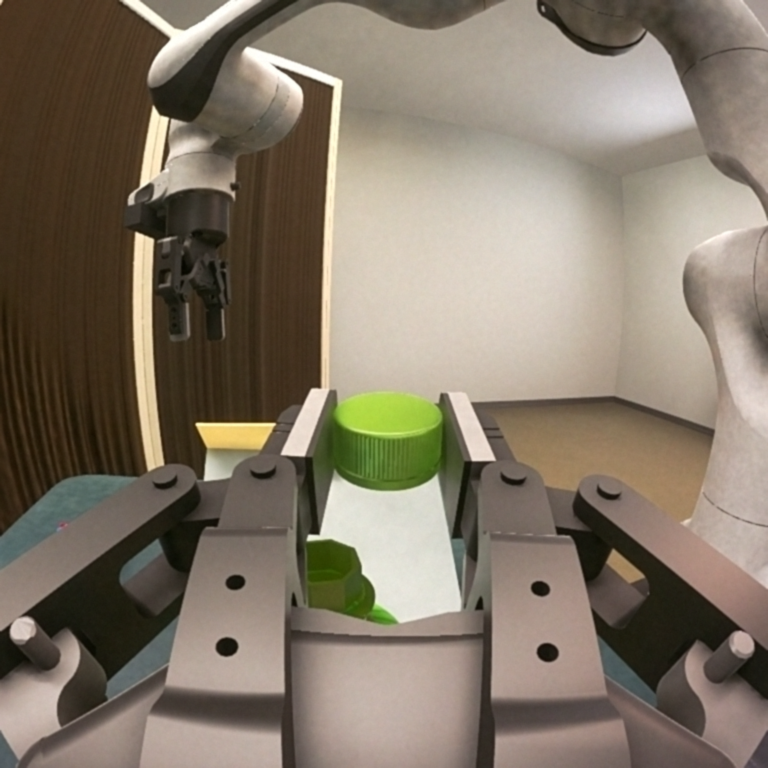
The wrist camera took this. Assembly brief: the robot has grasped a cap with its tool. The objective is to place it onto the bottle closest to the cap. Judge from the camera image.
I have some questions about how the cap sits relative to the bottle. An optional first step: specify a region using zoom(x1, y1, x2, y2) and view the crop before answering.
zoom(160, 340, 520, 700)
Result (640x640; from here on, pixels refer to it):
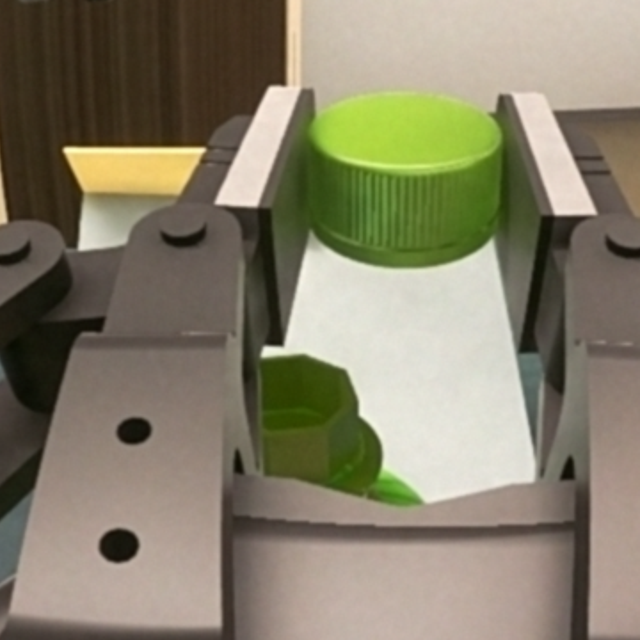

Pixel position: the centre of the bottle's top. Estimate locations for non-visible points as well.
(287, 391)

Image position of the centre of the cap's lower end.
(403, 215)

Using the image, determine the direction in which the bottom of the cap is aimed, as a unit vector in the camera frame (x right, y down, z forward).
[-0.02, 0.94, 0.33]

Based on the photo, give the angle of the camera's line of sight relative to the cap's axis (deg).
59°

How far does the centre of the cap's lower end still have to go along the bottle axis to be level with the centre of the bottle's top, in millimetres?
32.0 mm

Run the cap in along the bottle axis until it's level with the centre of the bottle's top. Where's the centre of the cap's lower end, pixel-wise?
(396, 378)

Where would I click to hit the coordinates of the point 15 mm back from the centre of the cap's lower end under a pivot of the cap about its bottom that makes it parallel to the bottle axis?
(406, 125)

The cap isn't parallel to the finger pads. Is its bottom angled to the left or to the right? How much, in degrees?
0°

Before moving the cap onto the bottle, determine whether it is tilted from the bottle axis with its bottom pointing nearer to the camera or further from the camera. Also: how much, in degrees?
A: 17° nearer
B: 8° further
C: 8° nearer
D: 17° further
B

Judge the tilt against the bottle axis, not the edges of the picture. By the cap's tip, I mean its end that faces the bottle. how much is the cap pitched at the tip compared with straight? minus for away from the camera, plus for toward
-8°

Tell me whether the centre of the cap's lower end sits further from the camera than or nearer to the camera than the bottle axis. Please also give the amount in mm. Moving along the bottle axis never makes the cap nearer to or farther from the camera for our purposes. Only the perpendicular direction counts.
Further, 4.4 mm

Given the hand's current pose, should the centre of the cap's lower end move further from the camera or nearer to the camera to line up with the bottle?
Nearer
